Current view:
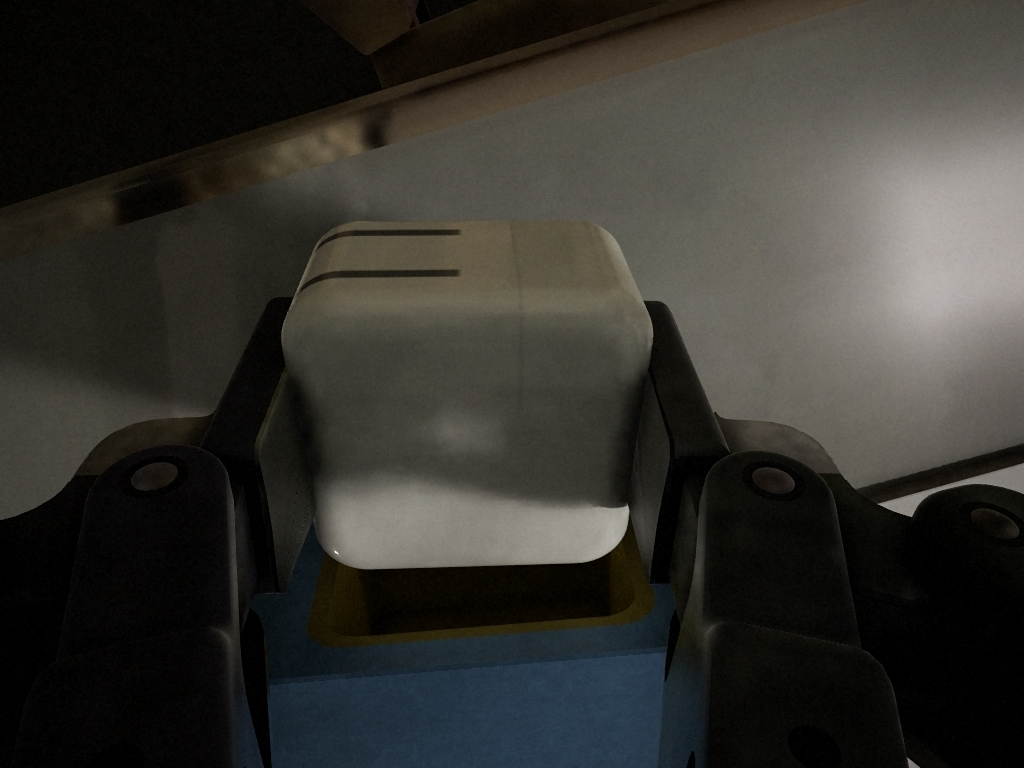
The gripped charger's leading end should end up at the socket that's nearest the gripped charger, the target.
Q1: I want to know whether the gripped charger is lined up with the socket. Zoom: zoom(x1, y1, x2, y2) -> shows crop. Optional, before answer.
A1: zoom(80, 100, 700, 720)
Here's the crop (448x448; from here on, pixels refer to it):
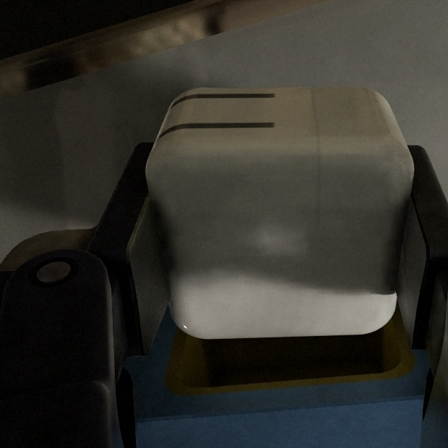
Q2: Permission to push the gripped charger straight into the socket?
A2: Not yet. Swing the gripped charger's tail end 4 degrees left and 4 degrees to the far side, pivoting on its leading end. Then push it straight in.
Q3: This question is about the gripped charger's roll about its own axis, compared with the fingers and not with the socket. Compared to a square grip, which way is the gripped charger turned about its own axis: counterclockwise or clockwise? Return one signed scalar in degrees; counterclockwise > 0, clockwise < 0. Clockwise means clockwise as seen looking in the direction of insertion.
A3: 1
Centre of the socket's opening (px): [289, 328]
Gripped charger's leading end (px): [284, 297]
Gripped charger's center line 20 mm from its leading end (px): [282, 224]
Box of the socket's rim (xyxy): [175, 279, 405, 389]
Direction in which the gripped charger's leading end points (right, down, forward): [-0.01, 0.83, 0.55]
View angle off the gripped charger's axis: 47 degrees
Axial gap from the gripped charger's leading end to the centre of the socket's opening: 9.1 mm
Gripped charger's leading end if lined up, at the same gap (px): [286, 297]
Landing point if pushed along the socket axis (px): [287, 328]
